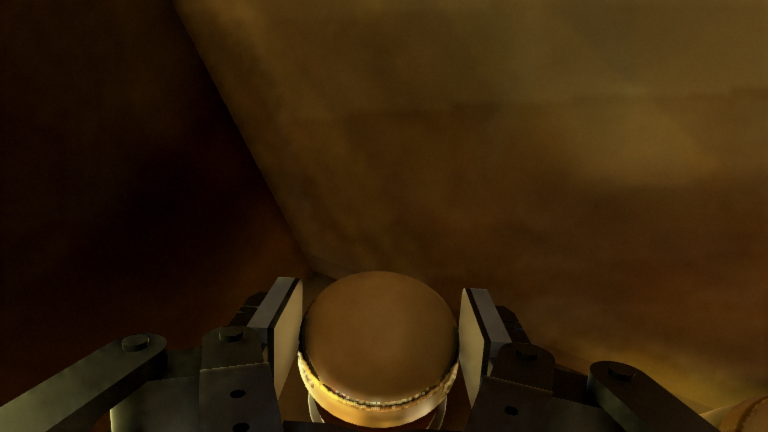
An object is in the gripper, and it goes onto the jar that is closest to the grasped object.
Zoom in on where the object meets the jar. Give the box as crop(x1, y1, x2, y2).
crop(280, 212, 500, 432)
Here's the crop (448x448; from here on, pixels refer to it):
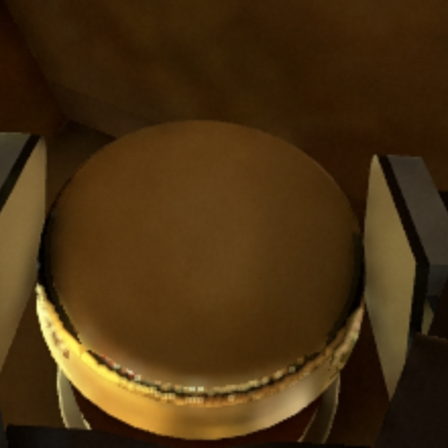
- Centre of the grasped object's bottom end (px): (200, 280)
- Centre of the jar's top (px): (198, 339)
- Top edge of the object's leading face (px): (200, 151)
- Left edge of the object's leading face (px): (37, 277)
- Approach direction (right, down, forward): [-0.01, 0.51, 0.86]

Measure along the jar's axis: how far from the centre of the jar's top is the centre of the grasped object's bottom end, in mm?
Unclear from nearly end-on: about 0 to 16 mm. A look from the side would help.
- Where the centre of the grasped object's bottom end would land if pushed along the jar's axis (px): (200, 296)
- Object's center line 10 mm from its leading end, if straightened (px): (200, 261)

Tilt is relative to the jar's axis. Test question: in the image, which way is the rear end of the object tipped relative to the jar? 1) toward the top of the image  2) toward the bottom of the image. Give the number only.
1

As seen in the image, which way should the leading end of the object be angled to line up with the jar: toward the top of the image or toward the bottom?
top

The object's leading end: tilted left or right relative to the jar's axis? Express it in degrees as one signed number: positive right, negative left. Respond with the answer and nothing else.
-2

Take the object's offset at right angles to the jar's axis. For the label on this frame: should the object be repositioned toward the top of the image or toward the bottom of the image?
Bottom
